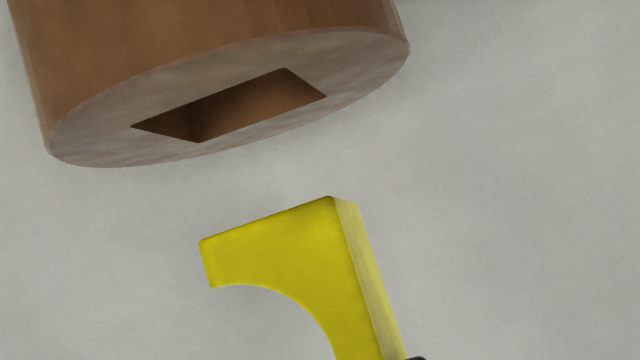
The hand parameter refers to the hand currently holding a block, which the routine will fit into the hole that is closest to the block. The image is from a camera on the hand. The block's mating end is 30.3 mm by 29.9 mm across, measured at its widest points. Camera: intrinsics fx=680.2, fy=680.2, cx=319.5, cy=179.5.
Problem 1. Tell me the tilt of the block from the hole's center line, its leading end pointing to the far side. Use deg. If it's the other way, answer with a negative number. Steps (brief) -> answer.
If it were straight, the block would be seen about 85° from end-on
It's seen about 84° from end-on
Its rear end leans 85 - 84 = 1° to the near side, so its leading end points to the far side
=> +1
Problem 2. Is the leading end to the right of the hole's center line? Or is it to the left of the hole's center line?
Right
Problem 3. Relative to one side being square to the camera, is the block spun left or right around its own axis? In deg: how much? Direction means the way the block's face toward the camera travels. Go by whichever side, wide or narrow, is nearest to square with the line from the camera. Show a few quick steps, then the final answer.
Across its leading end, its midline runs from (221,238) to (345,197)
Square to the camera, that would run from (217,238) to (346,198)
So it's rolled about 15° left
=> Left, 15°
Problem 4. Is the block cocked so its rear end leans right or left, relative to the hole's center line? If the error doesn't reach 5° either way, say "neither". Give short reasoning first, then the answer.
Leading end at (282,218)
30 mm back along its center line: (322,352)
If it were straight, that would be at (322,351)
The difference has a component of 0.8 px right
At about 4.68 px/mm, that's 0.8 / 4.68 = 0.2 mm
Its rear end leans asin(0.2 / 30) = 0° that way
=> neither
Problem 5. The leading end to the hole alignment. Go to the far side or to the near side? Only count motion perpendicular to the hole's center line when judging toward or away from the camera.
Near side
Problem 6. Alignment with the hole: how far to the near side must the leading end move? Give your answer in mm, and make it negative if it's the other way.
+11.3
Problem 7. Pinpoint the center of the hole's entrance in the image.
(236,110)
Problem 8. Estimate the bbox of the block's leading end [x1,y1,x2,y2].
[194, 193, 356, 239]
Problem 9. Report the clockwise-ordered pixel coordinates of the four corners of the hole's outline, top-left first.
(127,126), (285,66), (327,97), (199,143)
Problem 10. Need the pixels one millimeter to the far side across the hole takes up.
1.2
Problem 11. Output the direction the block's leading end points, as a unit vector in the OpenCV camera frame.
[-0.30, -0.94, 0.14]
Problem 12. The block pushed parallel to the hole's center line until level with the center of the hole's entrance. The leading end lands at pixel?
(252,119)
